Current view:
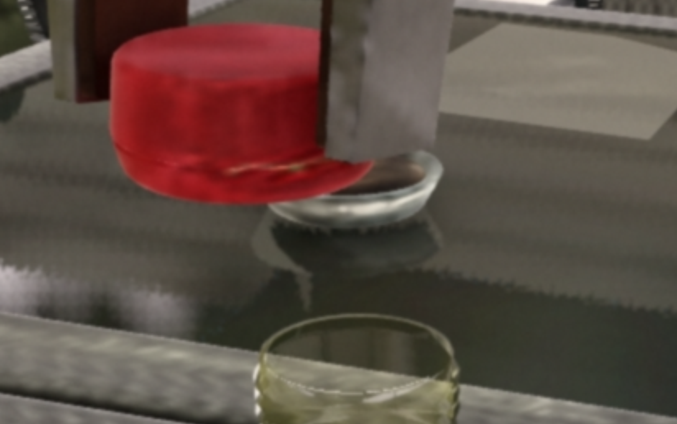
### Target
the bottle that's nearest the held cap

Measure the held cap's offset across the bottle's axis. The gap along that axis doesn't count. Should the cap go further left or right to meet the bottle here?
right
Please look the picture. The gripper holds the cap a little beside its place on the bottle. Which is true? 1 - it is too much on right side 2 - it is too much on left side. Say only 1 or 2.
2
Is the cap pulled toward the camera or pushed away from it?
pushed
